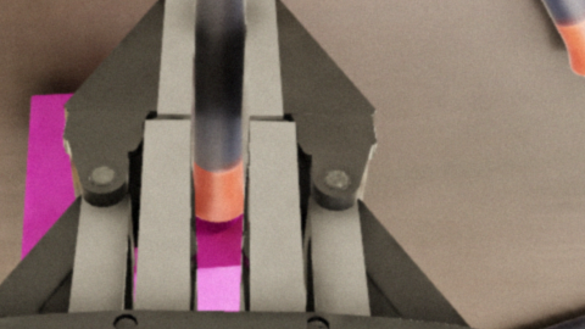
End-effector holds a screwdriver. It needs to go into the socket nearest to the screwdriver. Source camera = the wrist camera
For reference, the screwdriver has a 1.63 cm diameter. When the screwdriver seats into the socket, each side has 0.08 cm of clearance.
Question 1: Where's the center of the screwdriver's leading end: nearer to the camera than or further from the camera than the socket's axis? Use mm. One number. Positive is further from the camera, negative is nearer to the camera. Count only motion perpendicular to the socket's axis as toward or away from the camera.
+0.5
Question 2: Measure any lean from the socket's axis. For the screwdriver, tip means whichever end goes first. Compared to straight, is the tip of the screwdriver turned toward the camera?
No
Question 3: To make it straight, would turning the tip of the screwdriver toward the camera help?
Yes
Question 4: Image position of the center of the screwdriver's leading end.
(217, 197)
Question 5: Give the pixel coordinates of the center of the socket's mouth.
(204, 209)
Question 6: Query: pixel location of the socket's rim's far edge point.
(204, 185)
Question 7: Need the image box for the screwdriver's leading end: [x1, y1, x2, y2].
[184, 171, 250, 224]
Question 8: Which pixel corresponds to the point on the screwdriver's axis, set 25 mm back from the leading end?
(218, 131)
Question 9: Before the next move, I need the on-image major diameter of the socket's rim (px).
72
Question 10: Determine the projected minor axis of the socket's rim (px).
50
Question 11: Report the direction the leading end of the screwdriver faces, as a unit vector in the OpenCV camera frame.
[0.00, 0.66, 0.75]
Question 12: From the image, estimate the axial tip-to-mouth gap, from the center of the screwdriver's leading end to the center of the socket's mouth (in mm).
3.9
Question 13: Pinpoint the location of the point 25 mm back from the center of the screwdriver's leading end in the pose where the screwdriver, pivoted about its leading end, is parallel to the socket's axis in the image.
(219, 117)
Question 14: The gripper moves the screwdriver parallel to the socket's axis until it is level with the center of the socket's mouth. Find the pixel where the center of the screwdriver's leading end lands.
(217, 208)
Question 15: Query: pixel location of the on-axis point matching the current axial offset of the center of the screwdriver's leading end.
(204, 198)
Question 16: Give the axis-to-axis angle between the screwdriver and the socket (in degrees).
10
